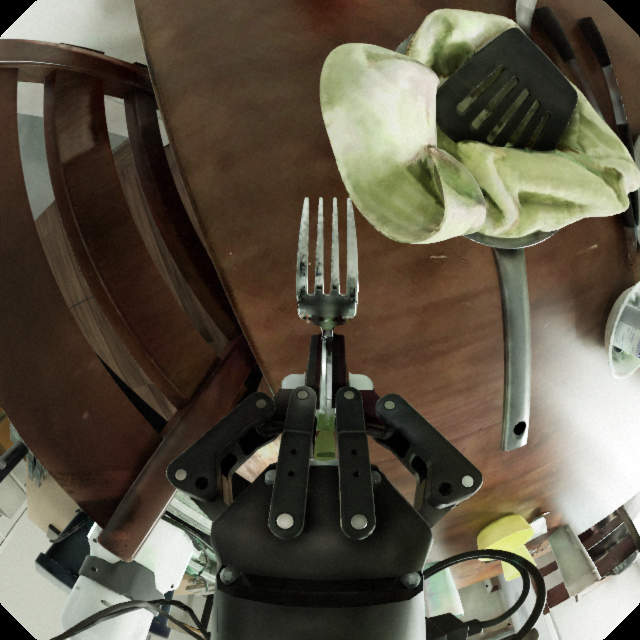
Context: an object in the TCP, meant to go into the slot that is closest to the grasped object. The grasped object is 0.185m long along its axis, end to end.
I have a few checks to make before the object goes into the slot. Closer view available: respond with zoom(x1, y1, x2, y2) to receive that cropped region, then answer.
zoom(240, 350, 390, 500)
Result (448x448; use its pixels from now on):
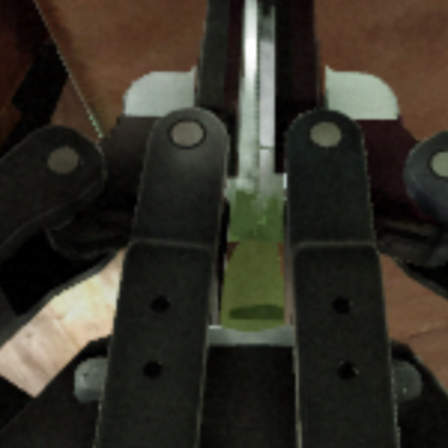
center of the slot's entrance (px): (265, 312)
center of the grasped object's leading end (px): (255, 239)
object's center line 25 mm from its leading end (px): (255, 197)
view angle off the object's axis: 26°
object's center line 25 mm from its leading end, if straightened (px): (257, 170)
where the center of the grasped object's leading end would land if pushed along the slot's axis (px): (252, 307)
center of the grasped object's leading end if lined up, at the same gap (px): (269, 244)
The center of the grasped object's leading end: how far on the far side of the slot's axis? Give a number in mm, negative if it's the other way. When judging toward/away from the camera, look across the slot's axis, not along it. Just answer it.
1.9
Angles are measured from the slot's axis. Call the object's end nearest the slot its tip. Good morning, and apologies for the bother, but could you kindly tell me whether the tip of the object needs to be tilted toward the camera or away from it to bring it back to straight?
Toward
